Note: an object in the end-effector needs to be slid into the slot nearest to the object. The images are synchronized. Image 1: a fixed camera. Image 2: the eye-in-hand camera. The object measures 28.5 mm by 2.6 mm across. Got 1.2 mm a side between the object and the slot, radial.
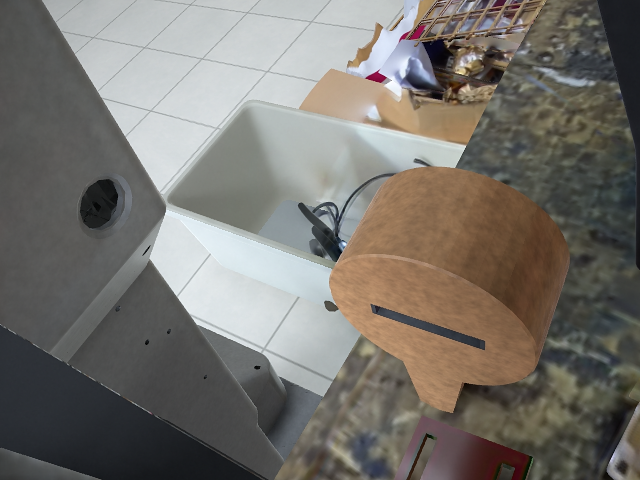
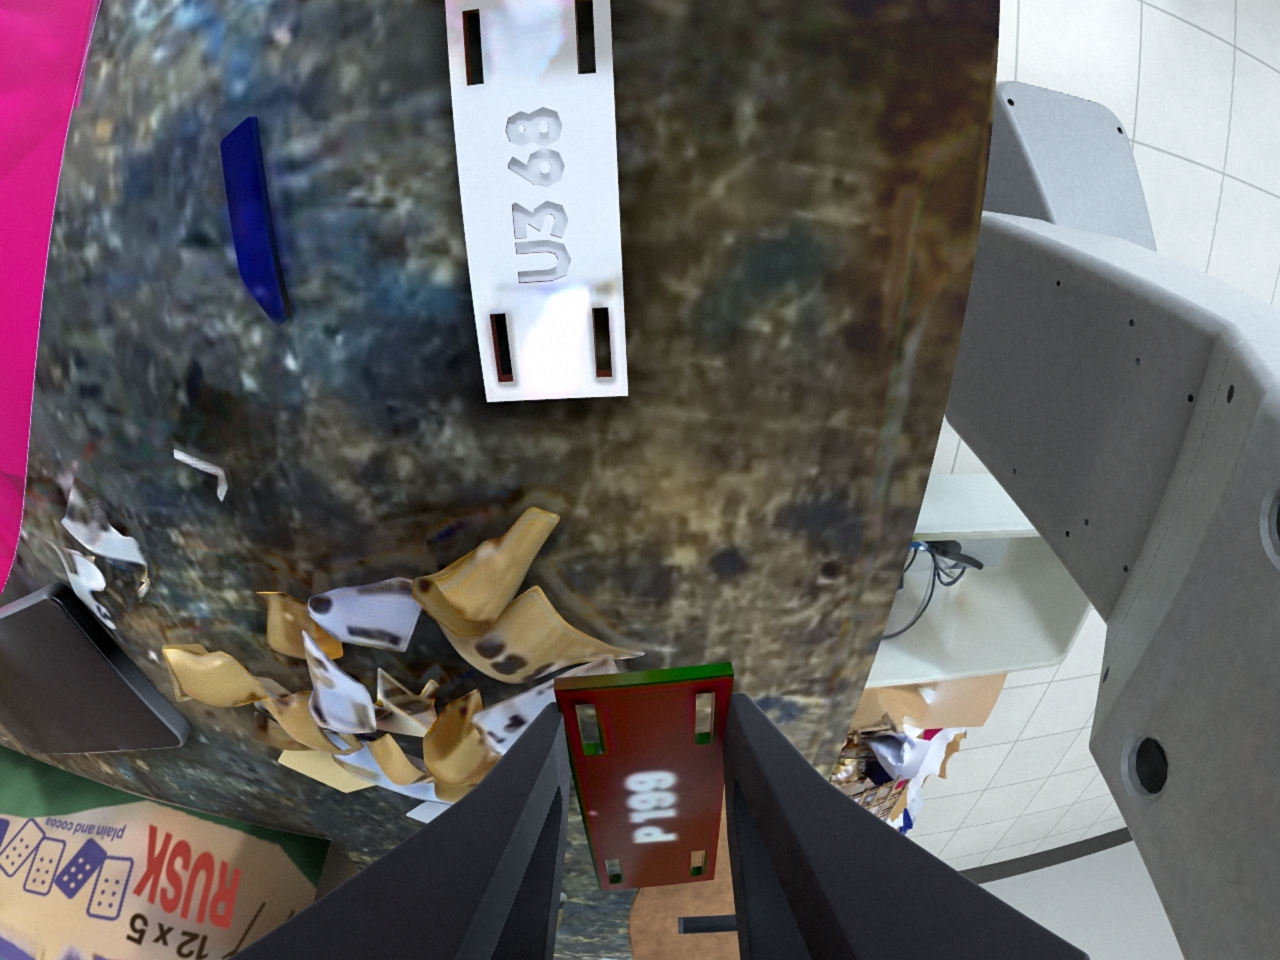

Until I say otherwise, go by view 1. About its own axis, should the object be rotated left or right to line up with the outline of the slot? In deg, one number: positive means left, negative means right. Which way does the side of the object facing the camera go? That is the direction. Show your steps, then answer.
Across its leading end, its midline runs from (422,417) to (532,458)
Matched to the slot, that would run from (421,415) to (532,460)
So it's rolled about 6° left
Answer: -6
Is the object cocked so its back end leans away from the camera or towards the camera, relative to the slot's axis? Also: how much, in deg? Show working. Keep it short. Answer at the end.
If it were straight, the object would be seen about 71° from end-on
It's seen about 71° from end-on
Its back end leans 71 - 71 = 0°
Answer: 0 degrees
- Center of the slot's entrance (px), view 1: (425,326)
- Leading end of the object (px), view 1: (475,437)
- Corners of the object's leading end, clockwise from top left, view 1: (421,415), (532,456), (533,460), (423,419)
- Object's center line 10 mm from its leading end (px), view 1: (460,474)
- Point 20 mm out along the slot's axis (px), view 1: (398,388)
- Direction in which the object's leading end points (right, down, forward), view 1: [0.46, -0.75, 0.47]
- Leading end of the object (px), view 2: (656,881)
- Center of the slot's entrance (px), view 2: (739,922)
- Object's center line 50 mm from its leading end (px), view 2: (649,778)
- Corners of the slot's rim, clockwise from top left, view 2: (683,917), (794,909), (796,925), (683,933)
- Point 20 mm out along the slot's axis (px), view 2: (744,896)
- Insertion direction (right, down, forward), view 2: [0.06, 0.86, 0.51]
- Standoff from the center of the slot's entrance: 23.1 mm
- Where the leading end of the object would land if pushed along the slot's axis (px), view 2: (659,912)
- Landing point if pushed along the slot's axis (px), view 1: (503,359)
